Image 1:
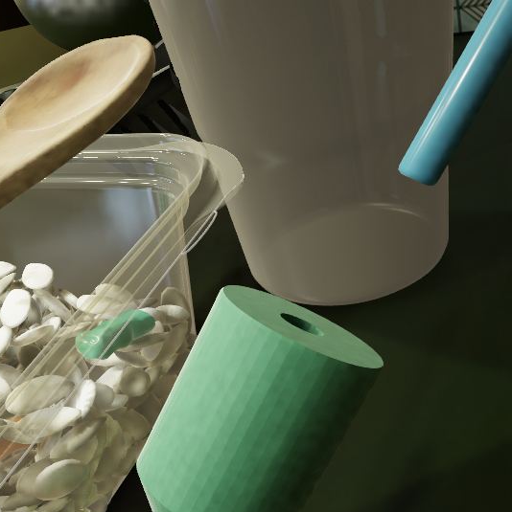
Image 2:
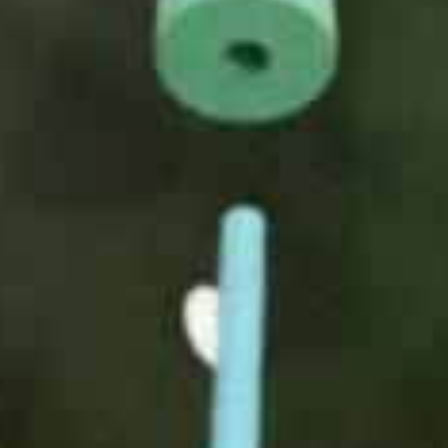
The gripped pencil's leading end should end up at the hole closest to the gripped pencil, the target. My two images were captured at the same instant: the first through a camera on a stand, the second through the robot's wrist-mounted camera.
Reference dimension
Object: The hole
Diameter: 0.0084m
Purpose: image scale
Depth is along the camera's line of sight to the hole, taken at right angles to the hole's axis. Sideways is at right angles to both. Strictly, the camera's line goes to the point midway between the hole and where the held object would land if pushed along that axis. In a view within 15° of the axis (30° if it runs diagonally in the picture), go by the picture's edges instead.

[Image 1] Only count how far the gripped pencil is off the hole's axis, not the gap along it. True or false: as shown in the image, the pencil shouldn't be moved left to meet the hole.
False

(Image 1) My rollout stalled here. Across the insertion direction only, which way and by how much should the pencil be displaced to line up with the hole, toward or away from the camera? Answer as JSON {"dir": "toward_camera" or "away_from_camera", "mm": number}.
{"dir": "toward_camera", "mm": 3}
